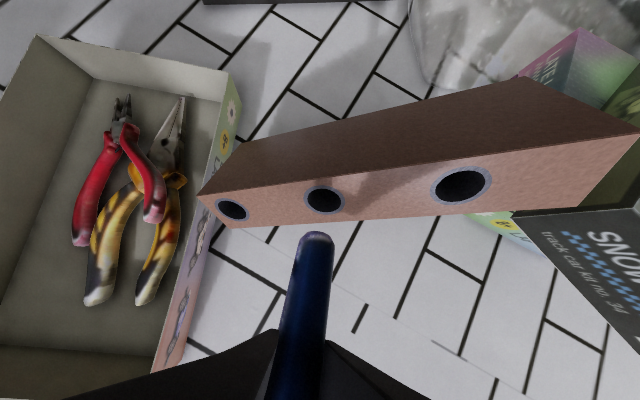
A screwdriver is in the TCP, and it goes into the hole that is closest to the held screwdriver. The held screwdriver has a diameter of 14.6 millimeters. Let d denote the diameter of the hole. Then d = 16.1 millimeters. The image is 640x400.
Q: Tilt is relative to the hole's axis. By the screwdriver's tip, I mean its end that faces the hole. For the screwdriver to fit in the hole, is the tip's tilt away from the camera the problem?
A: No
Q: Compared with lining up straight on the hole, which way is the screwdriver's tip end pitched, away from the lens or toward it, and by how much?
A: Toward the lens, 5°
